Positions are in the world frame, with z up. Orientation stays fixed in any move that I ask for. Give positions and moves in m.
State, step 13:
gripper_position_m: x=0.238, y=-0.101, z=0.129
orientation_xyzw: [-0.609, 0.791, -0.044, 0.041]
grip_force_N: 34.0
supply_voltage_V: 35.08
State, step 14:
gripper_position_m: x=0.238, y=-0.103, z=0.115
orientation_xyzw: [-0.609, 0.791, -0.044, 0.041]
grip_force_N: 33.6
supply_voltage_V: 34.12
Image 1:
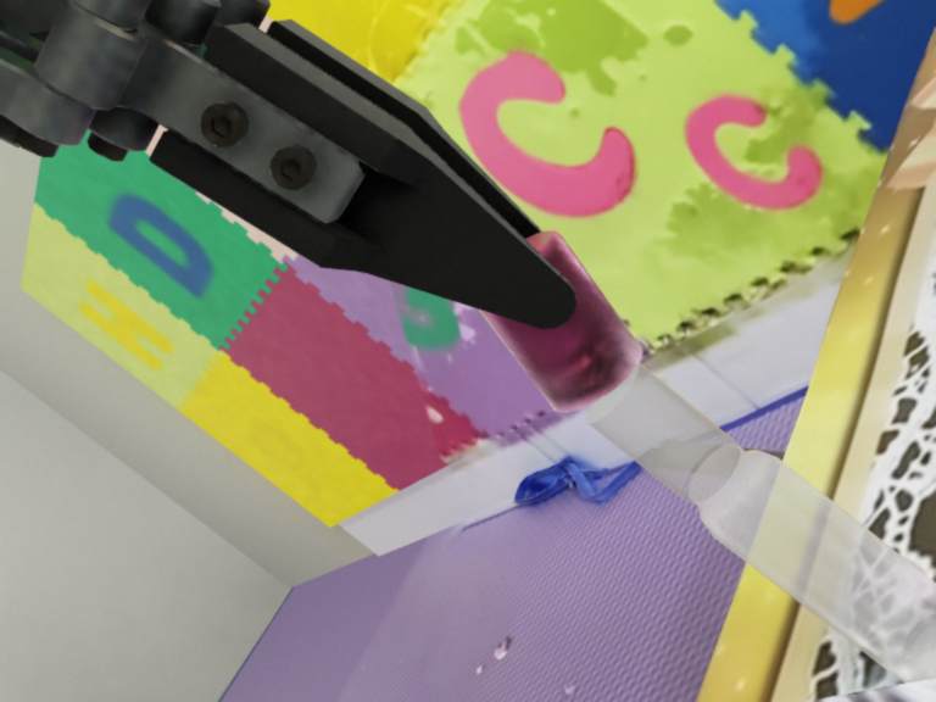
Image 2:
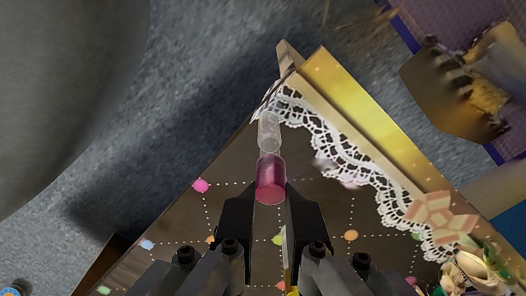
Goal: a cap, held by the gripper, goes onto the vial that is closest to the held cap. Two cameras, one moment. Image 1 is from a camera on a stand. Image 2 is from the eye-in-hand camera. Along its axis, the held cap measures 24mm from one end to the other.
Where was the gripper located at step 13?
x=0.238, y=-0.101, z=0.129
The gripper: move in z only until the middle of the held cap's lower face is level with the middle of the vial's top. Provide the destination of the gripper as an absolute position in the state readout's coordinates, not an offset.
x=0.238, y=-0.103, z=0.112
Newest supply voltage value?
34.12 V
